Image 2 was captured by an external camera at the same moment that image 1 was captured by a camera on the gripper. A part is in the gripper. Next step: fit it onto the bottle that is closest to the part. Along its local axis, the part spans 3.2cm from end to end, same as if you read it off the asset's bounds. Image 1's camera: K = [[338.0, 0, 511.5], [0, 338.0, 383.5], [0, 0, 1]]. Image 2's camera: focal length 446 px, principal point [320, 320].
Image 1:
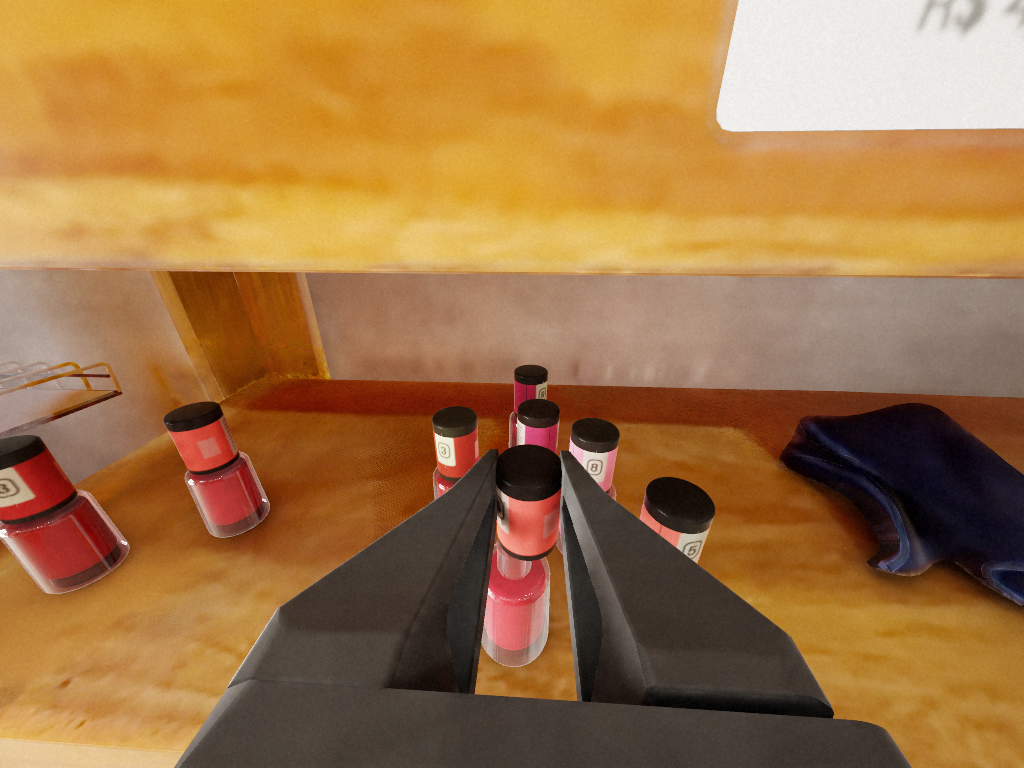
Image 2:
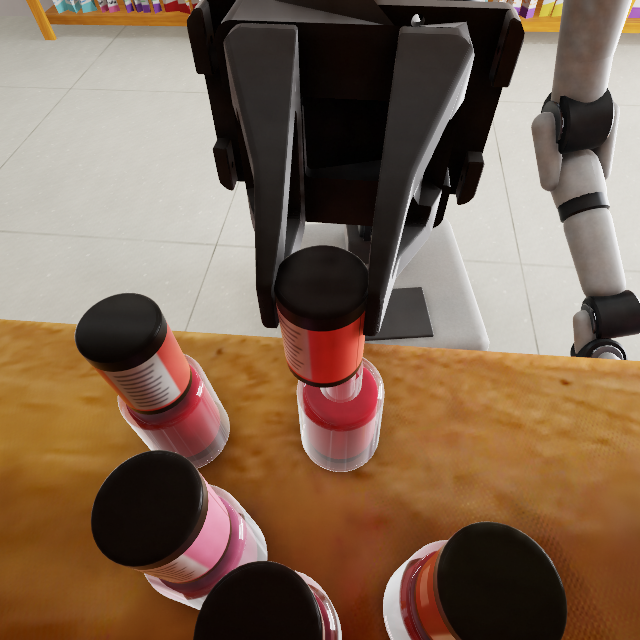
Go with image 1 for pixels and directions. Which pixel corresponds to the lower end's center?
[527, 533]
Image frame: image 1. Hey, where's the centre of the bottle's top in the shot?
[514, 542]
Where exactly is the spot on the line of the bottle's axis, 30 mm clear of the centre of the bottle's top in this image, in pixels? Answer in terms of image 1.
[514, 478]
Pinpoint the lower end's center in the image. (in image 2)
[324, 353]
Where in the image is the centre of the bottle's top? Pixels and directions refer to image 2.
[340, 364]
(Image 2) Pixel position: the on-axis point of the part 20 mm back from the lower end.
[322, 309]
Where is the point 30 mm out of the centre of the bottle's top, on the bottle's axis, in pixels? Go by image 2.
[341, 299]
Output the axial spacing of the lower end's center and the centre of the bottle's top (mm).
5 mm
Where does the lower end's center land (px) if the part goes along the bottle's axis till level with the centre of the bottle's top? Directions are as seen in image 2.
[324, 362]
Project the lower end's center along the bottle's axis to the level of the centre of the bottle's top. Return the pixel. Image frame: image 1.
[527, 543]
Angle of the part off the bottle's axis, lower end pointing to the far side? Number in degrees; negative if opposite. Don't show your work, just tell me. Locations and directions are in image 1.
0.6
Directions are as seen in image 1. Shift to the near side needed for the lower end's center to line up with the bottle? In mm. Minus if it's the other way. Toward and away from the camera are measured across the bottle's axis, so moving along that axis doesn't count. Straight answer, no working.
0
